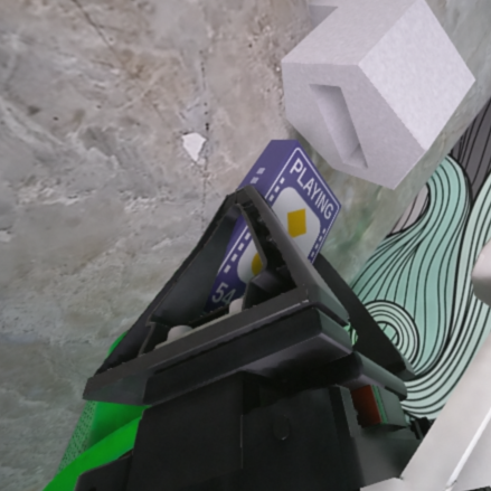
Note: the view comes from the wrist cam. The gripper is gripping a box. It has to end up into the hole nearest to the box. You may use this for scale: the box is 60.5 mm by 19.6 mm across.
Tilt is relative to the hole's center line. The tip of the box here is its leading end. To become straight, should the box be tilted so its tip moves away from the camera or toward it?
It should be tilted so its tip moves toward the camera.

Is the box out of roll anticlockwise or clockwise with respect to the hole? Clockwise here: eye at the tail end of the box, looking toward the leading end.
anticlockwise

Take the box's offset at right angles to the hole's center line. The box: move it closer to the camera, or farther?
Closer

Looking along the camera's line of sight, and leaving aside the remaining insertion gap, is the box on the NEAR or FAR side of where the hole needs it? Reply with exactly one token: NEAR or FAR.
FAR

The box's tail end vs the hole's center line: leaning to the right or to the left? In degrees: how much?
right, 8.9°

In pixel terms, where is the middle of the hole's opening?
(341, 131)

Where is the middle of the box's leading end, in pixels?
(309, 175)

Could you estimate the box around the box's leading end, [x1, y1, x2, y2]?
[271, 138, 342, 205]

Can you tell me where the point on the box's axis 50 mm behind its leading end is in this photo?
(267, 248)

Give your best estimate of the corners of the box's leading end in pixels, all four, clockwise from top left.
(271, 138), (297, 138), (342, 205), (318, 201)

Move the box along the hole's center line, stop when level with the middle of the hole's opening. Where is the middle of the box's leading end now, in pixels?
(336, 143)
